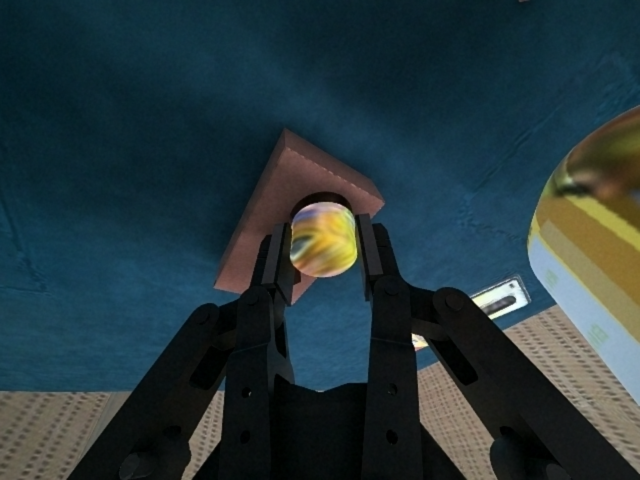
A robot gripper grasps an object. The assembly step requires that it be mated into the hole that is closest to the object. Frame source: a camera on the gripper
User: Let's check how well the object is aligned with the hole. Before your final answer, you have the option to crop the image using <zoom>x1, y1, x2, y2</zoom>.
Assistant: <zoom>250, 160, 380, 290</zoom>
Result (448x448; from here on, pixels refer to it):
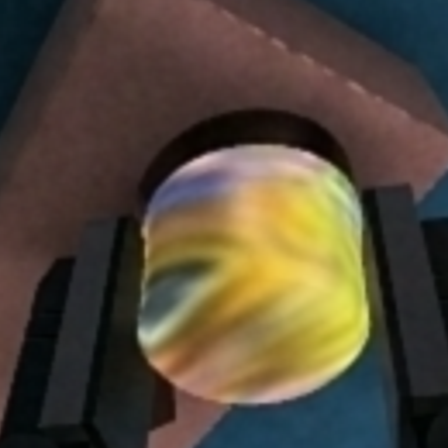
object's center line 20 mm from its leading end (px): (254, 326)
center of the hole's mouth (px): (245, 205)
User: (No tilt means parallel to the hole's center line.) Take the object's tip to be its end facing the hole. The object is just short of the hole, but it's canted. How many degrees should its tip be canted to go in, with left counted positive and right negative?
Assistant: +8°
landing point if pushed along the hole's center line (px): (247, 205)
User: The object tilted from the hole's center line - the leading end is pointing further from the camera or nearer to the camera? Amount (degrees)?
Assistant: nearer, 4 degrees
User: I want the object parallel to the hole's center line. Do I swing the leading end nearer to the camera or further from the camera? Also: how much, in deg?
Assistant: further, 4 degrees
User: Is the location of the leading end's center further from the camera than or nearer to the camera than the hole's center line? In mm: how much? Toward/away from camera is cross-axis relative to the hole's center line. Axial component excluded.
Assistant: further, 0.2 mm
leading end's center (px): (252, 228)
